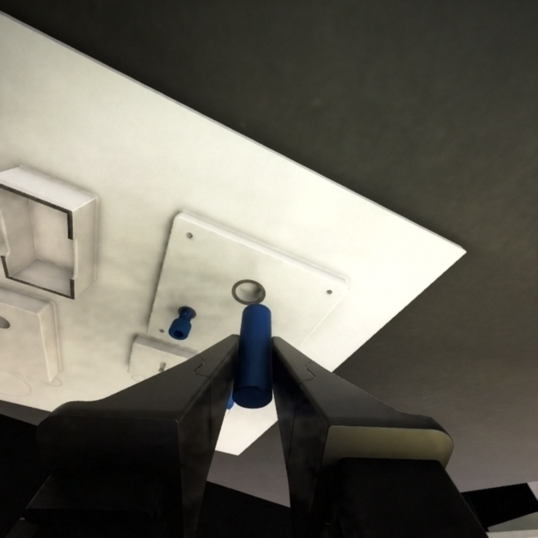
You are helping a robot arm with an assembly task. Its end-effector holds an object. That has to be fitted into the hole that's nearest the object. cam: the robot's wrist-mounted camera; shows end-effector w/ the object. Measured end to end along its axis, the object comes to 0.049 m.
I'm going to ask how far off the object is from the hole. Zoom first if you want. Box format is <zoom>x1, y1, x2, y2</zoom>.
<zoom>130, 210, 350, 430</zoom>
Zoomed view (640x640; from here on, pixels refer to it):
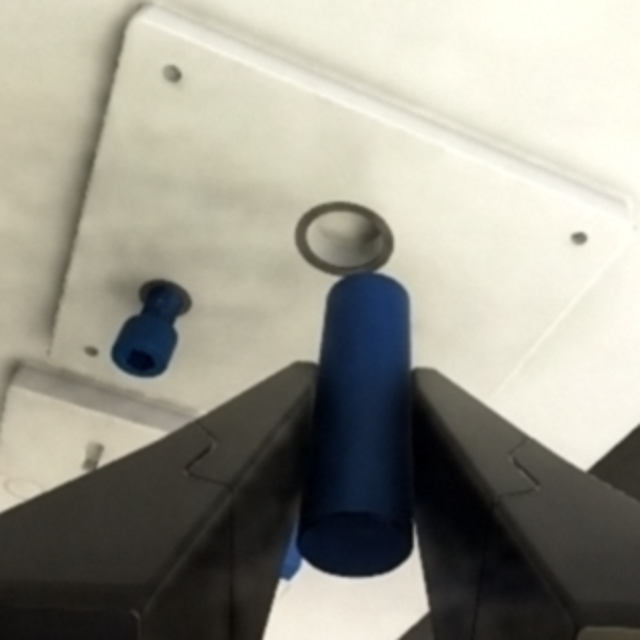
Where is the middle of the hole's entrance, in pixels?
[344, 241]
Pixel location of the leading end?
[368, 302]
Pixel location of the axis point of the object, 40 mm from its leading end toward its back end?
[358, 489]
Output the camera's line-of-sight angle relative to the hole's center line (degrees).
42°
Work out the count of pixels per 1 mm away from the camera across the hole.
3.4
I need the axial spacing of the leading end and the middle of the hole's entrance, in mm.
21.1 mm
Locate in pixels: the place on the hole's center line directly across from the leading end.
[331, 311]
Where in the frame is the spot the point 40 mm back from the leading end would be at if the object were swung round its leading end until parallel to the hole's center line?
[342, 496]
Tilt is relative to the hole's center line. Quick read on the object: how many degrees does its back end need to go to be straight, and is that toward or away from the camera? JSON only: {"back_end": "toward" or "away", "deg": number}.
{"back_end": "away", "deg": 3}
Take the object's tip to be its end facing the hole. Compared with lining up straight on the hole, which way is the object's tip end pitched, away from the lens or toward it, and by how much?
Away from the lens, 3°
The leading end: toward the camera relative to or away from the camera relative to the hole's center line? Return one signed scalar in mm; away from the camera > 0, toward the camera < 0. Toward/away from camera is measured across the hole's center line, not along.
-4.2
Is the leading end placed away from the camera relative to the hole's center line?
No
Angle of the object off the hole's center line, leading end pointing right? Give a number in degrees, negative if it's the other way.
-3
